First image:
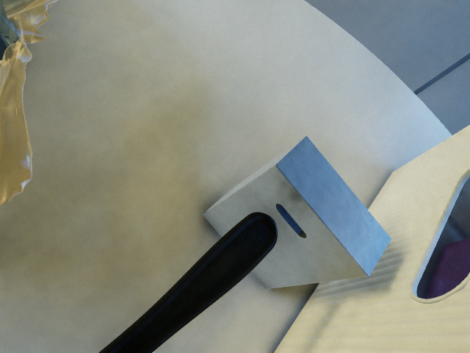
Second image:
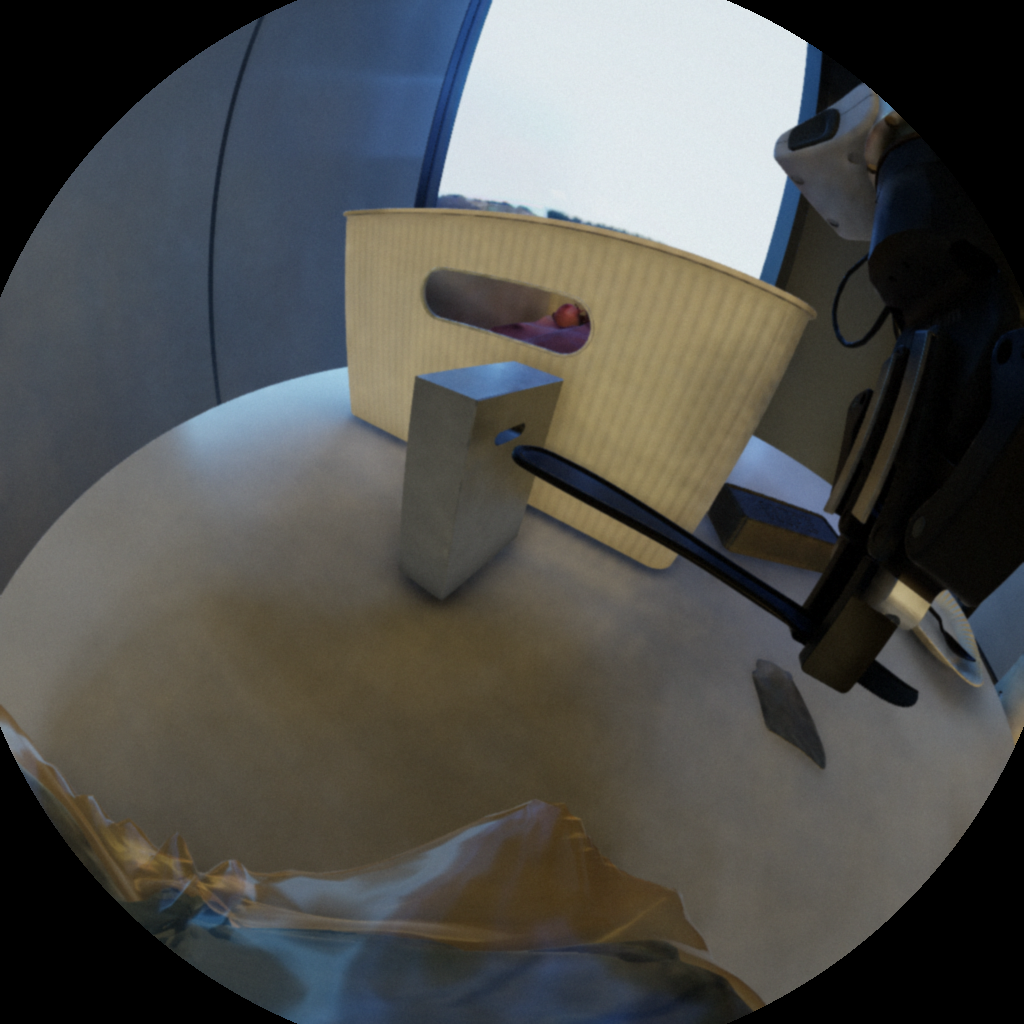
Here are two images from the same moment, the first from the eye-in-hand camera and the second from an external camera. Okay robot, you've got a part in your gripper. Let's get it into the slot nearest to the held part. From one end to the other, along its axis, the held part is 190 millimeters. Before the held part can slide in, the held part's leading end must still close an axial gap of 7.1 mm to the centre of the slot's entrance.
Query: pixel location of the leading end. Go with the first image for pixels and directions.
[272, 220]

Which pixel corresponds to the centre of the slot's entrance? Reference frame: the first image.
[290, 221]

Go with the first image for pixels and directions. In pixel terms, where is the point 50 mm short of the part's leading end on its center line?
[194, 291]

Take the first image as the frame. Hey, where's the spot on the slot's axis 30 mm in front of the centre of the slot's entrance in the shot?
[253, 263]

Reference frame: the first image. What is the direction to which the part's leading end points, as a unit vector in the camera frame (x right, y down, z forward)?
[0.68, -0.51, 0.52]

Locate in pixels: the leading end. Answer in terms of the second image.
[516, 448]

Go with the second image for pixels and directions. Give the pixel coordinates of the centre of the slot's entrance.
[510, 434]

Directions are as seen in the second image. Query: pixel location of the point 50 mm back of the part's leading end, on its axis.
[639, 519]

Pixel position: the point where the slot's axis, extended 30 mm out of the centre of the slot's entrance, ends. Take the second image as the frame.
[580, 467]

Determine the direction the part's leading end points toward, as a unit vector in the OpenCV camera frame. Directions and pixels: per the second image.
[-0.79, -0.50, 0.36]

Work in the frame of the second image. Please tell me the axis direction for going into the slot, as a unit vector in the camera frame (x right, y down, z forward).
[-0.83, -0.46, 0.33]

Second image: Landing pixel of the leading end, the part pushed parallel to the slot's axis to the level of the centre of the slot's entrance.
[500, 441]

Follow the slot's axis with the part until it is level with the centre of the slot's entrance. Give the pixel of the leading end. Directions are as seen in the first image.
[280, 211]

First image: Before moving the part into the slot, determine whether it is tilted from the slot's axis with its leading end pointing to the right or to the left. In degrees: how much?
Right, 4 deg

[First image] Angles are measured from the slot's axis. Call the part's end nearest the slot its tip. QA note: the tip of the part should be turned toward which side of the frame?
Left

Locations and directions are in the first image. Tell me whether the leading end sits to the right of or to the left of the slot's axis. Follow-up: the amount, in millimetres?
Left, 6.8 mm

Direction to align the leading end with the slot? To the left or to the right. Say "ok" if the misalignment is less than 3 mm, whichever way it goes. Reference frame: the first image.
Right
